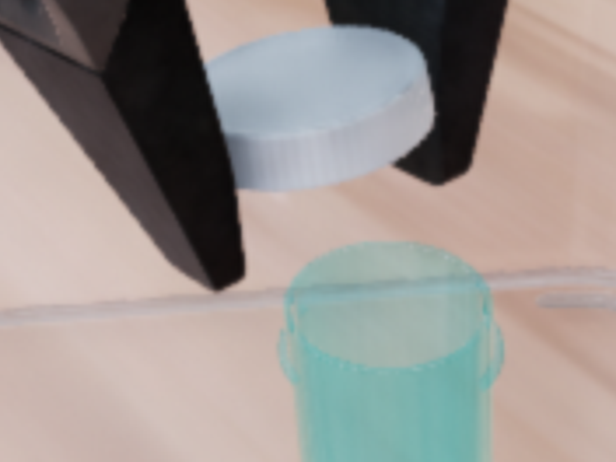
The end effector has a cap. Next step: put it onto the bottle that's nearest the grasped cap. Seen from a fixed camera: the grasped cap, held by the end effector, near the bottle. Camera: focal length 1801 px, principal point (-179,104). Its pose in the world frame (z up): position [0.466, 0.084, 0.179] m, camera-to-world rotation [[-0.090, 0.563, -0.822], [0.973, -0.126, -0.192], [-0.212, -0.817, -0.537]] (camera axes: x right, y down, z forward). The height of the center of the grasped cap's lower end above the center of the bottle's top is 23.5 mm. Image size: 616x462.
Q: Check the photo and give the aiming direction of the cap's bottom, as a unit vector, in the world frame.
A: [0.16, 0.09, -0.98]
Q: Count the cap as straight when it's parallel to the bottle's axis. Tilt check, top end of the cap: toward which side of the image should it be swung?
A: Right
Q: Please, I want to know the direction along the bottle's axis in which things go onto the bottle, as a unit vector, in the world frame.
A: [0.00, 0.00, -1.00]
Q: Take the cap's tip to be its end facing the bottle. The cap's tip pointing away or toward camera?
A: toward
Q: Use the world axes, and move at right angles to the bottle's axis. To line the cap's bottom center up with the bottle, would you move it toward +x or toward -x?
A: +x
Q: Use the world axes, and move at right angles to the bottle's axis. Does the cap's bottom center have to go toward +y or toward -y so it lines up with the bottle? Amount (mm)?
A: +y, 6.9 mm
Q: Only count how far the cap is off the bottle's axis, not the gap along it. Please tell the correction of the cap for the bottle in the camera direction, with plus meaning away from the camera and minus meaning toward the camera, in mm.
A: -1.4 mm
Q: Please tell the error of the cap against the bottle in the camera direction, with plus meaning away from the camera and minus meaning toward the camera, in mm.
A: +1.4 mm
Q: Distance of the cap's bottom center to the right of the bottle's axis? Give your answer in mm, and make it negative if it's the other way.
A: -7.1
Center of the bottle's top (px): (386,303)
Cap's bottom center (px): (307,132)
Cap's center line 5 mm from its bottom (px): (299,91)
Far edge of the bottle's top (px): (380,238)
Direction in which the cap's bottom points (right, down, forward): [0.28, 0.88, 0.38]
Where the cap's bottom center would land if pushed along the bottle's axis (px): (321,297)
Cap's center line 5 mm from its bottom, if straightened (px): (304,94)
